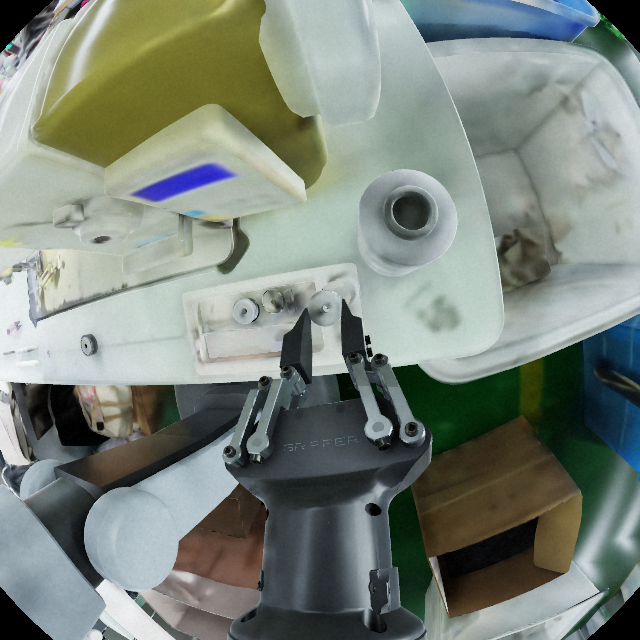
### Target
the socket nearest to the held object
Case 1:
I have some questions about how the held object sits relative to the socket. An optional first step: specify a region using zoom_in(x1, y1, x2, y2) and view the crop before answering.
zoom_in(300, 240, 400, 340)
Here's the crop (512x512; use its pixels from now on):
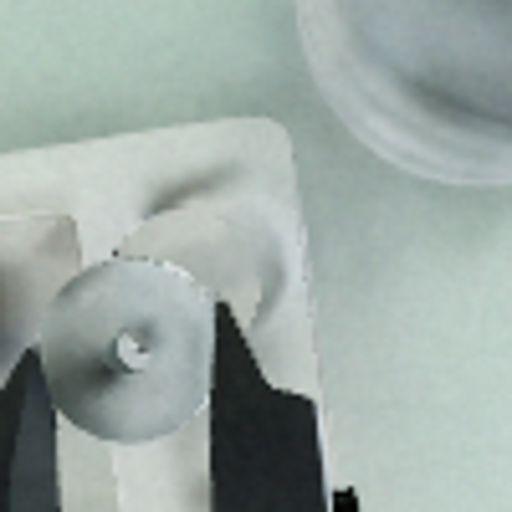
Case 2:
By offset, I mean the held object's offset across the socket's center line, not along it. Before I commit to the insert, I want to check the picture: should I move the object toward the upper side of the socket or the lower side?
Move it toward the upper side in the picture.
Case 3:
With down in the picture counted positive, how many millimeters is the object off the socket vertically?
6 mm
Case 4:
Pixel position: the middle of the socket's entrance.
x=181, y=288
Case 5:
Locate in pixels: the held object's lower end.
x=139, y=347
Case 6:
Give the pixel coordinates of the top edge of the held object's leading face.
x=139, y=258
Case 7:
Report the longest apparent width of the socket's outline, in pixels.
157
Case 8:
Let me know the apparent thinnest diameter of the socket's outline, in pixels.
154
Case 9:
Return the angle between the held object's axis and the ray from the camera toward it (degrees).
10
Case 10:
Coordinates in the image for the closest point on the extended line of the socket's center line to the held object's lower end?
x=147, y=303
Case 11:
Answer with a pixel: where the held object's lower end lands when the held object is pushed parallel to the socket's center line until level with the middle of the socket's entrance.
x=174, y=324
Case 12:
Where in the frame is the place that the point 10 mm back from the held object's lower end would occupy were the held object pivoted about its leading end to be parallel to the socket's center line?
x=129, y=353
